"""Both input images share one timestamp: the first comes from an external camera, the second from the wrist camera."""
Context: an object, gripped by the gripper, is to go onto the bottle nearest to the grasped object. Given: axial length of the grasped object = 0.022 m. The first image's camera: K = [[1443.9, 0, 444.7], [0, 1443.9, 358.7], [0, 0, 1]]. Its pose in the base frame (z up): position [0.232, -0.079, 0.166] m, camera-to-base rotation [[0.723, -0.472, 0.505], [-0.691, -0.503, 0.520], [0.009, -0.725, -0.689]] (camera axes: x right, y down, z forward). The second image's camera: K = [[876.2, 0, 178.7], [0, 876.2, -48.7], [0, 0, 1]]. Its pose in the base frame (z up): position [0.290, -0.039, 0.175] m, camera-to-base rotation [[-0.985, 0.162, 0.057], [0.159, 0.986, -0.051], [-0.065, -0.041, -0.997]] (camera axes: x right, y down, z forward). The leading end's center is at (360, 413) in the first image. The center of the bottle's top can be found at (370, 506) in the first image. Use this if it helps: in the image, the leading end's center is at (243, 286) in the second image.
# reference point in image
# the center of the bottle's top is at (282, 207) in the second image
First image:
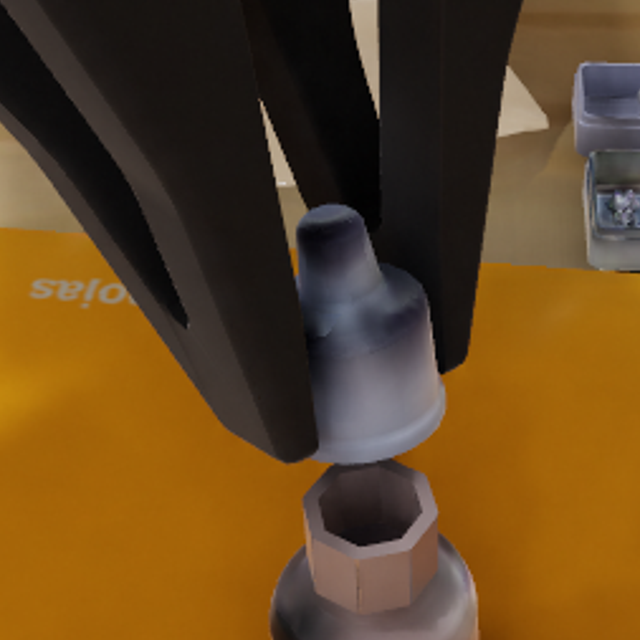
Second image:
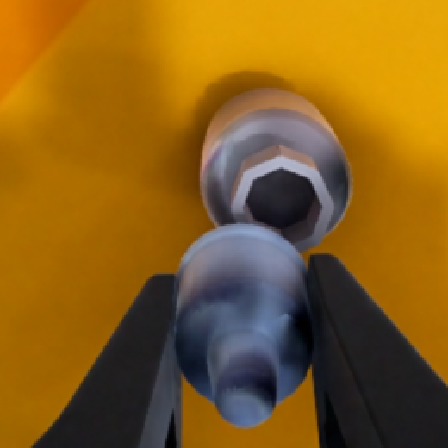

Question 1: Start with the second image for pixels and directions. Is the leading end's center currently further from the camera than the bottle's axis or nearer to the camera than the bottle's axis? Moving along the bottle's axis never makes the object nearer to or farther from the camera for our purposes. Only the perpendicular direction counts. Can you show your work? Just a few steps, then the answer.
The second image: leading end at (243, 286), bottle at (282, 207)
The first image: leading end at (360, 413), bottle at (370, 506)
Let g be the gap along the axis, d the offset away from the second image's camera, and s the offset to the right in the second image
s ≈ -5.8 mm
In the second image it looks 8.3 mm out along the axis: 0.24 g + 0.96 d + 0.1 s = 8.3
In the first image it looks 9.1 mm out along the axis: 0.65 g + 0.61 d - 0.45 s = 9.1
Solving: g = 1.7 mm, d = 8.8 mm
Answer: Further
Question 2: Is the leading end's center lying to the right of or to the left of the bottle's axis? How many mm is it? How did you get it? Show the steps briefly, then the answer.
Leading end at (243, 286), bottle at (282, 207)
Gap along the axis ≈ 1.7 mm
Pushed straight on, it lands at (243, 282)
Its miss has a component of 46.4 px to the left
Scale that way ≈ 8.02 px/mm
Offset = 46.4 / 8.02 = 5.8 mm
Answer: Left, 5.8 mm
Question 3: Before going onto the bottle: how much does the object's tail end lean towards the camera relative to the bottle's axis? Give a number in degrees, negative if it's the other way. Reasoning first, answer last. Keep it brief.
If it were straight, the object would be seen about 19° from end-on
It's seen about 30° from end-on
Its tail end leans 30 - 19 = 11° further from the camera, so its leading end points nearer to the camera
Answer: -11
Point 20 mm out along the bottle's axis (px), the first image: (363, 349)
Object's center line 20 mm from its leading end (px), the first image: (329, 234)
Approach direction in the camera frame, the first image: [-0.01, 0.72, 0.69]
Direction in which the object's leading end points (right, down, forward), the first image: [0.10, 0.82, 0.56]
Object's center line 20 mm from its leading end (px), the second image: (246, 392)
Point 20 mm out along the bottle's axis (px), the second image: (292, 256)
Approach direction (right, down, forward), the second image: [0.06, 0.04, 1.00]
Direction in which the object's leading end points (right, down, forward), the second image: [0.06, -0.16, 0.99]
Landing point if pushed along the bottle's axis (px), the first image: (361, 425)
